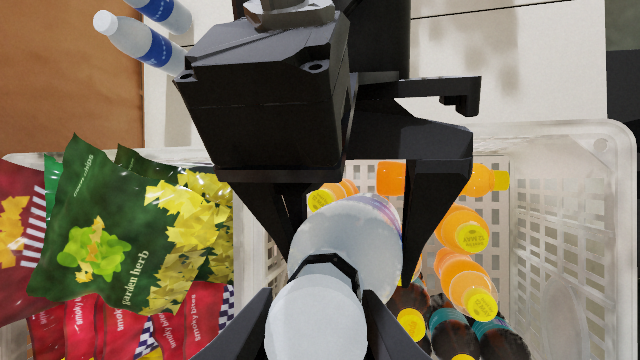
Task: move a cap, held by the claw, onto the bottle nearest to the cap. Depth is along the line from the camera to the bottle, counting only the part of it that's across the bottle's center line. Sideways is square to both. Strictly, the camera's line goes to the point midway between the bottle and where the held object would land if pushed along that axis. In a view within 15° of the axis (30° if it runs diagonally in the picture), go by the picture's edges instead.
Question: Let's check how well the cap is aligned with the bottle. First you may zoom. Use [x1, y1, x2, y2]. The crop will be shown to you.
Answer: [230, 180, 410, 360]
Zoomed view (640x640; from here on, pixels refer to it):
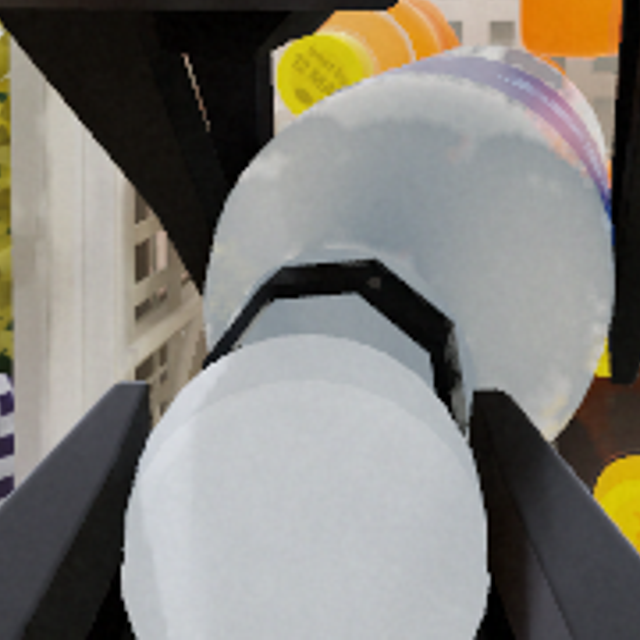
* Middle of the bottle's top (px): (327, 407)
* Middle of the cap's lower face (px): (307, 498)
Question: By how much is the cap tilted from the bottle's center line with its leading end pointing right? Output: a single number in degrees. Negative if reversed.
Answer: -12
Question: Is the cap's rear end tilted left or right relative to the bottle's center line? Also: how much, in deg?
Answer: Right, 12 degrees
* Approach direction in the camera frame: [0.22, 0.00, 0.98]
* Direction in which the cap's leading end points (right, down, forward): [0.01, -0.04, 1.00]
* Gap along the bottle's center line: 0.44 cm
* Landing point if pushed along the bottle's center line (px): (318, 478)
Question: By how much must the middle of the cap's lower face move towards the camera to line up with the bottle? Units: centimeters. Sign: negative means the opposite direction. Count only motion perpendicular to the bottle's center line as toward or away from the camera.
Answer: 0.62
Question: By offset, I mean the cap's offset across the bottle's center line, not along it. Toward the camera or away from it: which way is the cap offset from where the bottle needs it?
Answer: Away
